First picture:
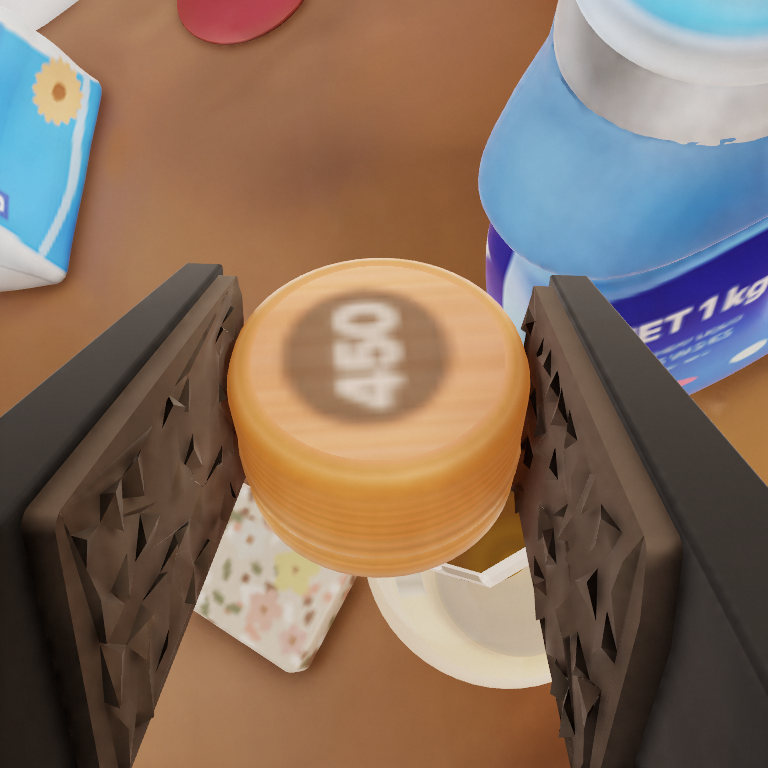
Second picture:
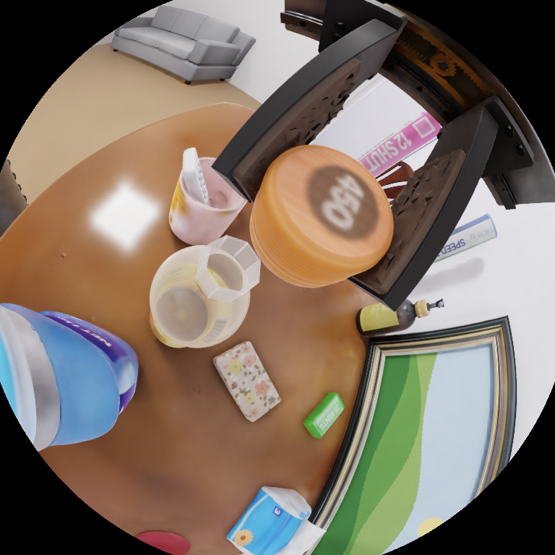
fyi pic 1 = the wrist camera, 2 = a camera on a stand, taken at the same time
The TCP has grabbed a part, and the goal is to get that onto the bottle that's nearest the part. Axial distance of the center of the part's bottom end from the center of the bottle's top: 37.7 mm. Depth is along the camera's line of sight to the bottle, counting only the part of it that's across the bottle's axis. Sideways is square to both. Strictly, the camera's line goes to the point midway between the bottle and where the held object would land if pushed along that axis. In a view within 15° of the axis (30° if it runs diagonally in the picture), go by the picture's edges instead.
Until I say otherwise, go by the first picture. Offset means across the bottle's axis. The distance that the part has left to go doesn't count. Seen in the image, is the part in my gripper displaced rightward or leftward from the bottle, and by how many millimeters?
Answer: Leftward, 6.6 mm

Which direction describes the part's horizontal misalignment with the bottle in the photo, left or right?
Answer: Left

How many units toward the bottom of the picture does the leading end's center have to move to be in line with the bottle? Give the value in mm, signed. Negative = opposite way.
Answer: -0.3

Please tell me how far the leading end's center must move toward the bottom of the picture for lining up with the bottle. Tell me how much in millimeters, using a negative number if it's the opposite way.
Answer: -0.3

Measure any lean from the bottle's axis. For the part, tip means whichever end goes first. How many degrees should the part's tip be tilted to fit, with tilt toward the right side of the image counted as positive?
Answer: 11°

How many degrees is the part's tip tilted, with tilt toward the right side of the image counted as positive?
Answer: -11°

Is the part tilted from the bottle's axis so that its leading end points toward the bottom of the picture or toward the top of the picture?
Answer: down

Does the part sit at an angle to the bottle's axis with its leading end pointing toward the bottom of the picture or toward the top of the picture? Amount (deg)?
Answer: 19 degrees down
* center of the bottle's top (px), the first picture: (470, 500)
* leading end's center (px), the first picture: (381, 454)
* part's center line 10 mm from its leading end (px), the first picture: (379, 404)
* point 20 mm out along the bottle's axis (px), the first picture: (454, 477)
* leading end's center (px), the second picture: (307, 230)
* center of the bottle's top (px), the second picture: (233, 263)
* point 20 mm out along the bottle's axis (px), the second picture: (257, 242)
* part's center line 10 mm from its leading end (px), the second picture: (322, 214)
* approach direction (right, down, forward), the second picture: [-0.56, 0.30, 0.77]
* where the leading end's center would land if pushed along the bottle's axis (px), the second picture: (246, 273)
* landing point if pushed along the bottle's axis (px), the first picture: (431, 504)
